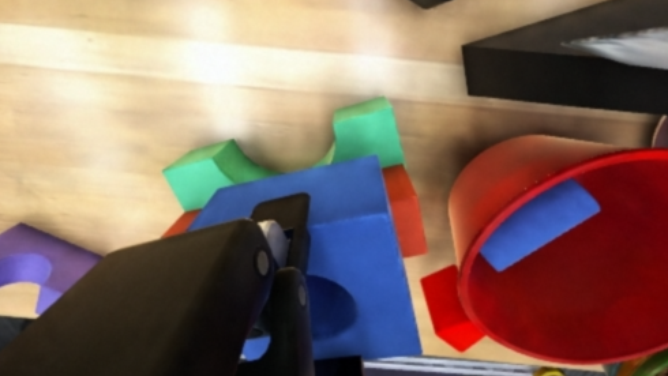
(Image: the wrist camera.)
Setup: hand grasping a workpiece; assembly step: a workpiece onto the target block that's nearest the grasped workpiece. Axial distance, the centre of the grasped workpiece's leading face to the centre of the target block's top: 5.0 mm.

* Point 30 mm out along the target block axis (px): [269, 304]
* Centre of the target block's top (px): [284, 253]
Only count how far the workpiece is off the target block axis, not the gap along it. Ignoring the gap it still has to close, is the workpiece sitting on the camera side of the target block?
Yes
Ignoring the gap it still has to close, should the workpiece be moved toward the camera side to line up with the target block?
No
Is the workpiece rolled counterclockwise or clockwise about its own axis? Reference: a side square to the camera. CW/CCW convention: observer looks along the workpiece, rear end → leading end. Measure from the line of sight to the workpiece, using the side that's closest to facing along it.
Counterclockwise
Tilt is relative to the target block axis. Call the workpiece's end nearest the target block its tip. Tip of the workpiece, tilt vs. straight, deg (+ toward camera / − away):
5°
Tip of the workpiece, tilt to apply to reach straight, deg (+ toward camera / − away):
-5°
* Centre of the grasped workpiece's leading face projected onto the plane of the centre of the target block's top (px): [319, 227]
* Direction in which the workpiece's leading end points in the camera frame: [0.05, -0.43, 0.90]
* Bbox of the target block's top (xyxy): [145, 195, 429, 301]
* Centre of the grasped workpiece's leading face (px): [318, 234]
